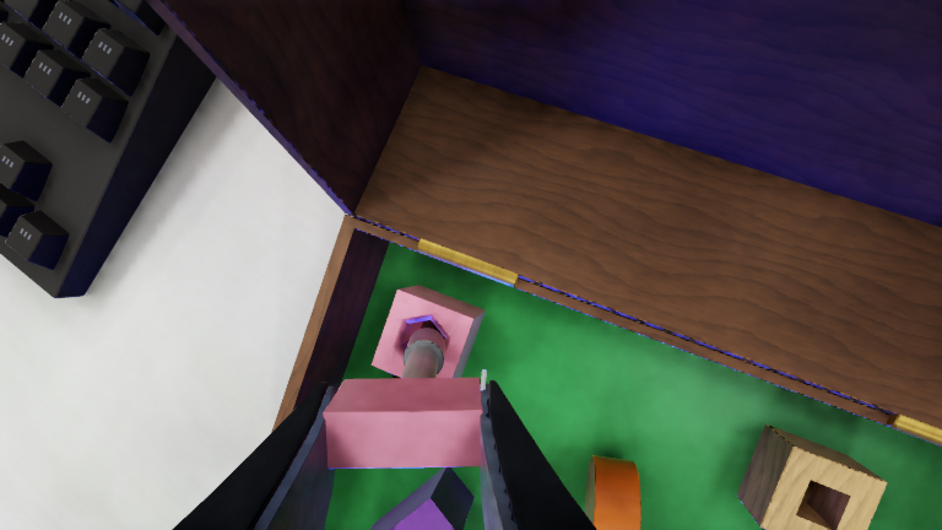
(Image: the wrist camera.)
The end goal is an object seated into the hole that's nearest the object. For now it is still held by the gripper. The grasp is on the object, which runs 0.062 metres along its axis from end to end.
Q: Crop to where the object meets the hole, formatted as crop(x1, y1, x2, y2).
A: crop(310, 250, 470, 410)
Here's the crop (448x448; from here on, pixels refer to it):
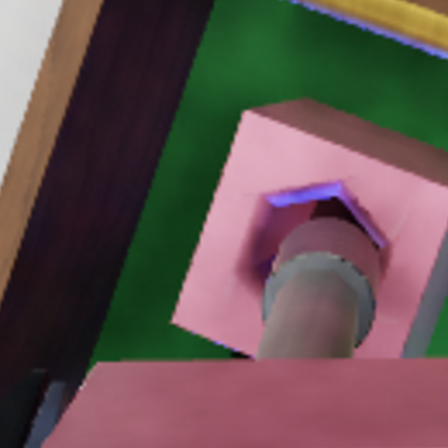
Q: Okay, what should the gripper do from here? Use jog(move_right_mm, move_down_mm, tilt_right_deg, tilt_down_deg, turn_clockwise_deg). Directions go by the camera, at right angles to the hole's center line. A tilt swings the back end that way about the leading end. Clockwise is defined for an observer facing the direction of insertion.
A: jog(-2.4, -0.4, -10, -7, 0)
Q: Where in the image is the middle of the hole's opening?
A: x=312, y=259
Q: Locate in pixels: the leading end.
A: x=327, y=268
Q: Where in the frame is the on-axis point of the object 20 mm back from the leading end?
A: x=313, y=328
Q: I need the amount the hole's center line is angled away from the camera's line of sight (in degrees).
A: 17
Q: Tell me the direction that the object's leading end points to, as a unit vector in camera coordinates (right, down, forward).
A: [-0.01, -0.13, 0.99]
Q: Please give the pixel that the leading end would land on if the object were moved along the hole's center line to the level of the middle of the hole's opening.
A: x=333, y=263
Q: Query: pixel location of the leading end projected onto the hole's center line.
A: x=306, y=263
